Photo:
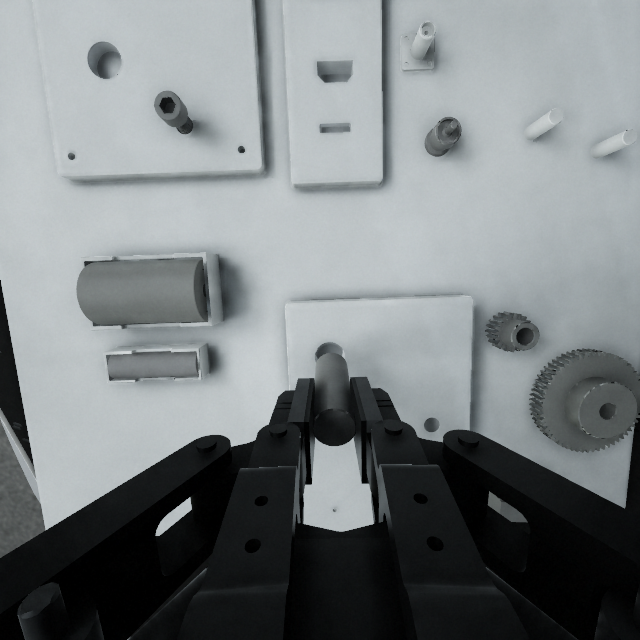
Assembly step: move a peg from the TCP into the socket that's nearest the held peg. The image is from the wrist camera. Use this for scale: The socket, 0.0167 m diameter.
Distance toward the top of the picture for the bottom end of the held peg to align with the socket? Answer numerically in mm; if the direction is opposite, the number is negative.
0.1
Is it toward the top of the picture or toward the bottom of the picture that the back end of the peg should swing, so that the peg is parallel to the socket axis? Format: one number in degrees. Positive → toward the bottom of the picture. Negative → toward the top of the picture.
-10
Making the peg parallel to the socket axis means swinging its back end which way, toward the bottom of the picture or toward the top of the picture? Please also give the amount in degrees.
Up, 10°
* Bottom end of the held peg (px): (331, 366)
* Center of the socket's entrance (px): (329, 356)
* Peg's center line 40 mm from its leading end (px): (333, 413)
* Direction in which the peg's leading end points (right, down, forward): [0.01, -0.31, 0.95]
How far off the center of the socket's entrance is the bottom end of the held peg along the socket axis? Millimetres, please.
Can't tell exactly when looking along the axis: about 4 to 23 mm. A look from the side would help.
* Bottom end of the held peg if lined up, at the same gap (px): (331, 366)
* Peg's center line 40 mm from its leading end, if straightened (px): (336, 397)
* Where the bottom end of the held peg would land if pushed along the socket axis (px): (329, 357)
